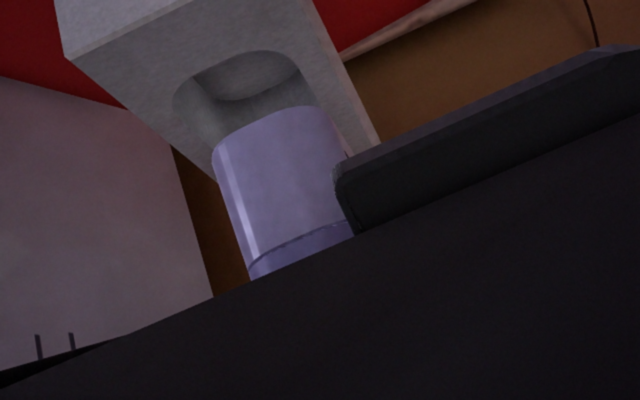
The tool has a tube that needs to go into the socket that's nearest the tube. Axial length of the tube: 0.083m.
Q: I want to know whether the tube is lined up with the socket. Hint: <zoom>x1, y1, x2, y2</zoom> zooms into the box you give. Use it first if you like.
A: <zoom>40, 0, 400, 360</zoom>
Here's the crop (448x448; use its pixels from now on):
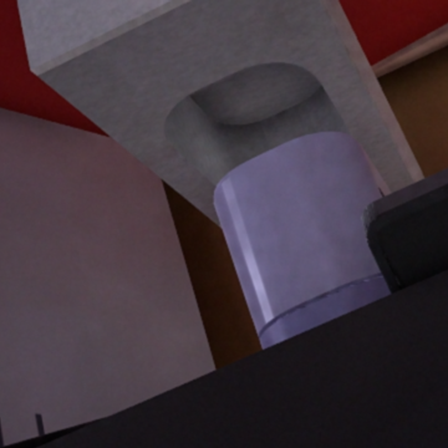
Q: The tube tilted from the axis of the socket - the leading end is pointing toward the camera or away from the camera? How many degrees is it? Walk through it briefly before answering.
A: If it were straight, the tube would be seen about 62° from end-on
It's seen about 66° from end-on
Its back end leans 66 - 62 = 4° away from the camera, so its leading end points toward the camera
Answer: Toward, 4°
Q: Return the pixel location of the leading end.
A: [309, 196]
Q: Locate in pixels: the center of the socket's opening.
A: [270, 145]
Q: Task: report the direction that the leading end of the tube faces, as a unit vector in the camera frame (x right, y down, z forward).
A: [-0.34, -0.87, 0.34]
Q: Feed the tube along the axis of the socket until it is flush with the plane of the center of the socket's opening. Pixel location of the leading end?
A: [289, 136]
